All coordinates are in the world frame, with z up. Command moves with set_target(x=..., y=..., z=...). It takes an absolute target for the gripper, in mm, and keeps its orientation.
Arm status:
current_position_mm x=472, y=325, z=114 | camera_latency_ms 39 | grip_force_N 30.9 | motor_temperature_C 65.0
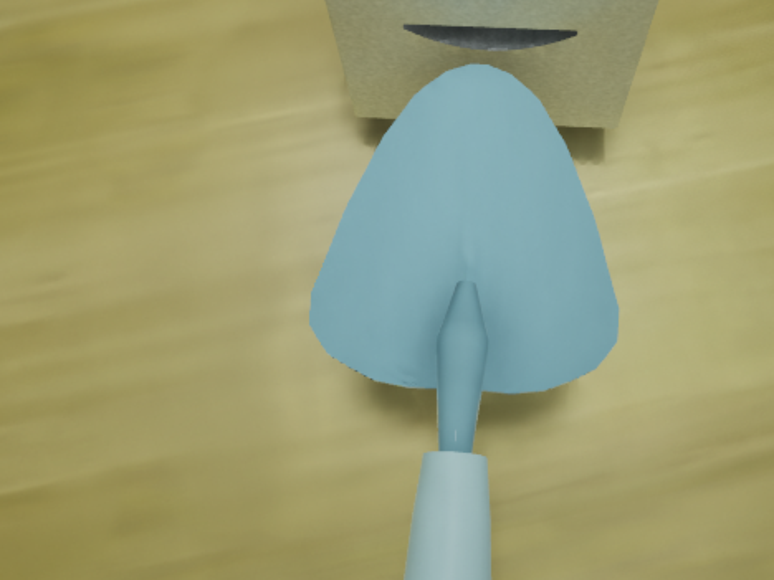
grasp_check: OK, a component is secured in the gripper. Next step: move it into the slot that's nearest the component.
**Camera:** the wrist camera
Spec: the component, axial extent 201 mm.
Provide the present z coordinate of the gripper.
114
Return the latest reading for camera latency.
39 ms
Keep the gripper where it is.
set_target(x=472, y=325, z=114)
